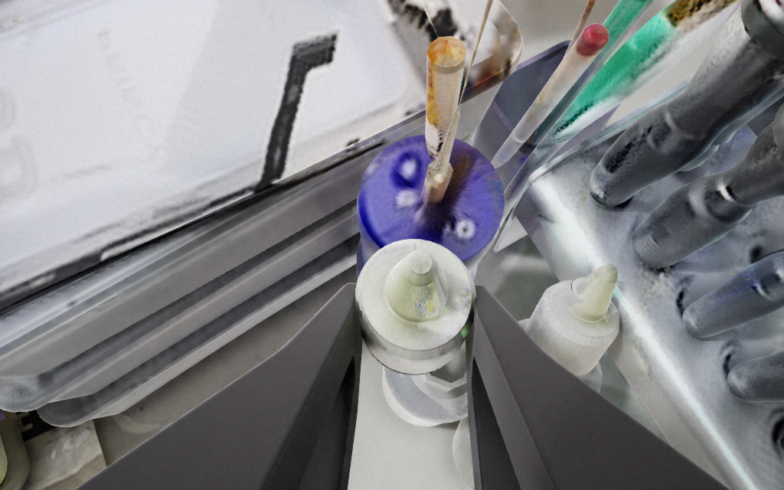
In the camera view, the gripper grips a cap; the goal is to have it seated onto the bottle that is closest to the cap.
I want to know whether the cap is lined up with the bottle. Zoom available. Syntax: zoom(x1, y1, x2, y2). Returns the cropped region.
zoom(300, 230, 550, 480)
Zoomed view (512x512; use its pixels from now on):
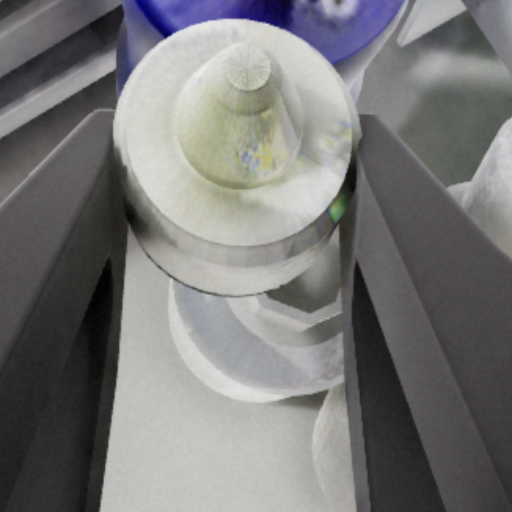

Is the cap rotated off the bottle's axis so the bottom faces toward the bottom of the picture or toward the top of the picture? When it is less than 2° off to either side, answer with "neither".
Down

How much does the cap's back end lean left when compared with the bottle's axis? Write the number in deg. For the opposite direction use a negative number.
1

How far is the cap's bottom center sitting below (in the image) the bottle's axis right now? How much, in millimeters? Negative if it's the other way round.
-3

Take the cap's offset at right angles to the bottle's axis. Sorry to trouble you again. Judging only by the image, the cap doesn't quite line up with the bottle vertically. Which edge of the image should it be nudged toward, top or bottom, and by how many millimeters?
Bottom, 3 mm
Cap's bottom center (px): [229, 189]
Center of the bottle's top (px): [305, 255]
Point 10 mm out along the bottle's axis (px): [313, 246]
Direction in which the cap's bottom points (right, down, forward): [0.02, 0.37, 0.93]

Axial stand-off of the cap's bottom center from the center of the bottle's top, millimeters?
Unclear from nearly end-on: probably 34 to 51 mm. A look from the side would help.
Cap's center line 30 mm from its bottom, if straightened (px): [239, 127]
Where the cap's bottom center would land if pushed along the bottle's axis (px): [221, 234]
